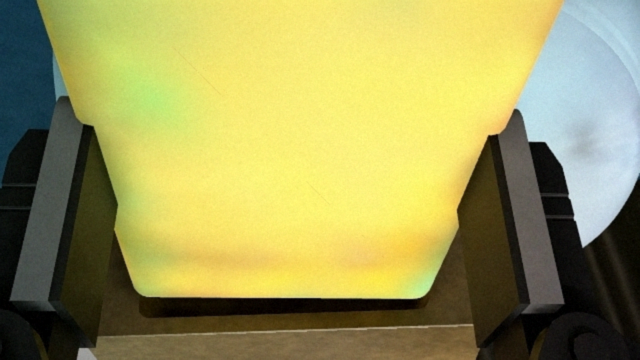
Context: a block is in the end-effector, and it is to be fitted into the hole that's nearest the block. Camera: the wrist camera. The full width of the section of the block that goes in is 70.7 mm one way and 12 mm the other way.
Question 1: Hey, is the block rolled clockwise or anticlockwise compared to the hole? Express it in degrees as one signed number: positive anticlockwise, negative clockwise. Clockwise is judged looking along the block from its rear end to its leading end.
+0.5
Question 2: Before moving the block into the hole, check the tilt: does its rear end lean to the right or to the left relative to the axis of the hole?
right
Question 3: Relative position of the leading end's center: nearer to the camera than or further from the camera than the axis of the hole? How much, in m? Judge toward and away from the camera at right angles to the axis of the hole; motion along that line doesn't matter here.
0.0002 m nearer
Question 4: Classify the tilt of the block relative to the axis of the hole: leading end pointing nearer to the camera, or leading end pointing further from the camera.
further
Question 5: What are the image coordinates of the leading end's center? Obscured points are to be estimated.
(283,280)
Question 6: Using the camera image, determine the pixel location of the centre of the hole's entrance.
(283,288)
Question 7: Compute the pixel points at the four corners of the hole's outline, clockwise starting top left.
(144,270), (424,260), (431,308), (136,318)
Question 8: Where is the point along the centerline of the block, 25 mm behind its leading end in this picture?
(287,225)
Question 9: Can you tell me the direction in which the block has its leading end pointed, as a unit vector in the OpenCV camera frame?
[-0.08, 0.60, 0.80]
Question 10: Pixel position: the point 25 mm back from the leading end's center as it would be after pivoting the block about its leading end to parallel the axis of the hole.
(274,224)
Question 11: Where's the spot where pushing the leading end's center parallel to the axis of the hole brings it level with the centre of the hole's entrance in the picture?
(284,289)
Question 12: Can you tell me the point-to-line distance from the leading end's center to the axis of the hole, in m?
0.0003
